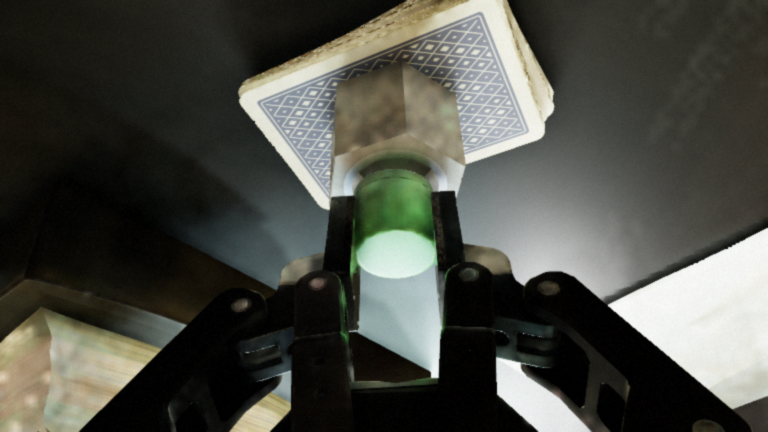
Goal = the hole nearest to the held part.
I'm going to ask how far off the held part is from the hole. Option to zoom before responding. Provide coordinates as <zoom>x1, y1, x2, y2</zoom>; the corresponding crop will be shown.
<zoom>310, 130, 460, 280</zoom>
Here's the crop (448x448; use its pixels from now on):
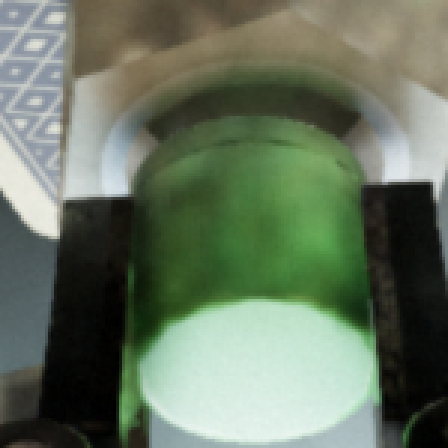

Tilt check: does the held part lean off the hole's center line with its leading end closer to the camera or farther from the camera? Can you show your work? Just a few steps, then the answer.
If it were straight, the held part would be seen about 46° from end-on
It's seen about 48° from end-on
Its tail end leans 48 - 46 = 2° farther from the camera, so its leading end points closer to the camera
So: closer

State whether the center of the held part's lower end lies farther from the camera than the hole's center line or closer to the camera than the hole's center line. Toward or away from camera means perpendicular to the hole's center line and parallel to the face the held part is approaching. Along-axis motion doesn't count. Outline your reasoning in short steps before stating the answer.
Leading end at (249, 198), hole at (255, 173)
Gap along the axis ≈ 1.3 mm
Pushed straight in, it lands at (249, 189)
Its miss has a component of 16.5 px farther from the camera
Scale that way ≈ 6.76 px/mm
Offset = 16.5 / 6.76 = 2.4 mm
So: farther

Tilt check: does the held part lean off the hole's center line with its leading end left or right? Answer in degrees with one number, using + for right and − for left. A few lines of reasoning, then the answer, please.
Leading end at (249, 198)
20 mm back along its center line: (255, 352)
If it were straight, that would be at (256, 347)
The difference has a component of 0.4 px left
At about 10.3 px/mm, that's 0.4 / 10.3 = 0.0 mm
Its tail end leans asin(0.0 / 20) = 0° that way
So: 0

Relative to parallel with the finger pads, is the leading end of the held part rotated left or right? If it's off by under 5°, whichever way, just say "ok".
ok

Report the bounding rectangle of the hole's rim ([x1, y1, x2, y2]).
[126, 78, 385, 259]

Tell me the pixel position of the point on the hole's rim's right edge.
(385, 167)

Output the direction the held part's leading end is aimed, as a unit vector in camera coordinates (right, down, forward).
[-0.02, -0.76, 0.65]

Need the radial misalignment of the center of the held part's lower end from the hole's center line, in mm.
2.6
